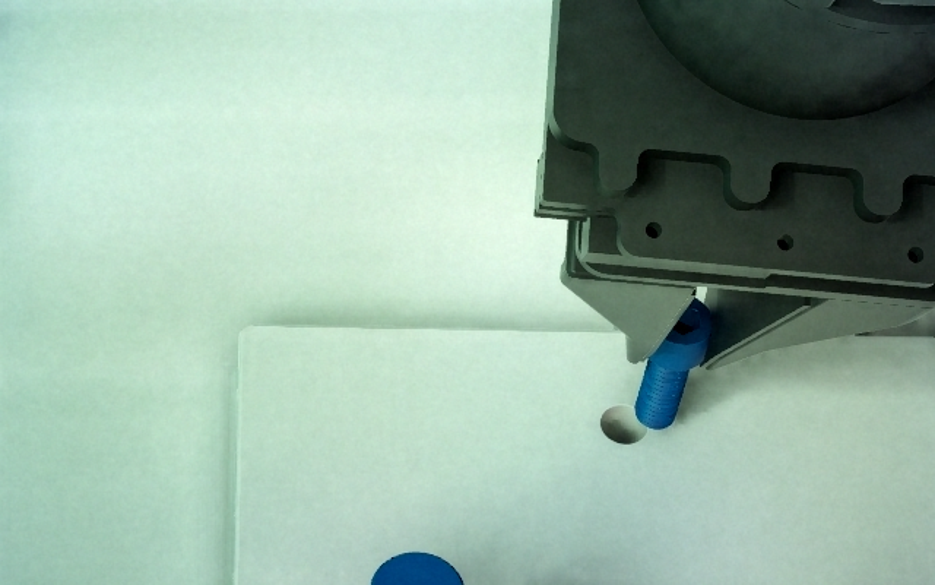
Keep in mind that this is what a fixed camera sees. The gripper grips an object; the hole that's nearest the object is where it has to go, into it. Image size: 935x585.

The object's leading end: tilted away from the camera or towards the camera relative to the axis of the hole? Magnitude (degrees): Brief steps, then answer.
If it were straight, the object would be seen about 36° from end-on
It's seen about 40° from end-on
Its top leans 40 - 36 = 4° away from the camera, so its leading end points towards the camera
Answer: towards, 4°

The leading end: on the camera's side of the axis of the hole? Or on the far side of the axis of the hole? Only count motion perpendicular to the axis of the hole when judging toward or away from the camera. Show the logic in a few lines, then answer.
Leading end at (654, 412), hole at (624, 424)
Gap along the axis ≈ 1.4 mm
Pushed straight in, it lands at (653, 417)
Its miss has a component of 13.8 px away from the camera
Scale that way ≈ 4.19 px/mm
Offset = 13.8 / 4.19 = 3.3 mm
Answer: far side
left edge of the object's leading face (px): (633, 407)
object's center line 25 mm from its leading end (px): (677, 329)
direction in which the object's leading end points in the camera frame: [-0.11, 0.66, 0.74]
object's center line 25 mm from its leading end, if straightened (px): (673, 335)
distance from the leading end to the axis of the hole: 6.2 mm
